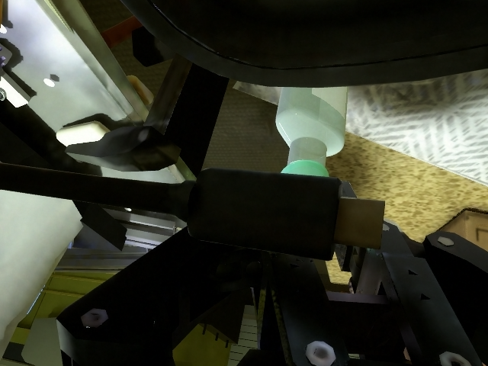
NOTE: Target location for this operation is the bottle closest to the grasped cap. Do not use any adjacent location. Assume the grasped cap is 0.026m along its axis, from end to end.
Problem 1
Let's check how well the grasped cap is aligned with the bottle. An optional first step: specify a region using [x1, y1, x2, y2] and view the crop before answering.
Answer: [270, 130, 370, 230]
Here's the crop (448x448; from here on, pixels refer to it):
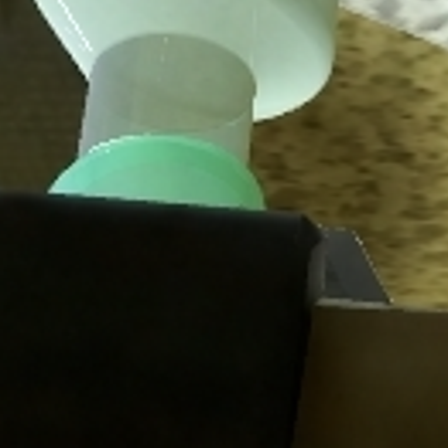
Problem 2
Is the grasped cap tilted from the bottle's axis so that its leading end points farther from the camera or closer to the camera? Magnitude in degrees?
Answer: farther, 16°
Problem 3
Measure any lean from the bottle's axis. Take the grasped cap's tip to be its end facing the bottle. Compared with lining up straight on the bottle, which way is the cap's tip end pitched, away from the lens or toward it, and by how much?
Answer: Away from the lens, 16°
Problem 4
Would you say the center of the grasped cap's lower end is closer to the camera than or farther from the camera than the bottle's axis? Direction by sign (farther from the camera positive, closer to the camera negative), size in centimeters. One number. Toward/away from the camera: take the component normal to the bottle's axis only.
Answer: -0.21
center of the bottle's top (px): (159, 183)
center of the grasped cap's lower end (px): (151, 217)
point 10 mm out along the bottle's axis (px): (148, 265)
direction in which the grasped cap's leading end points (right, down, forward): [0.03, -0.69, 0.73]
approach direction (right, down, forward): [0.19, -0.85, 0.50]
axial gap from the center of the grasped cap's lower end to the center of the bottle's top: 0.55 cm
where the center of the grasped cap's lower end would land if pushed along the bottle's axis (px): (157, 172)
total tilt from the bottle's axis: 19°
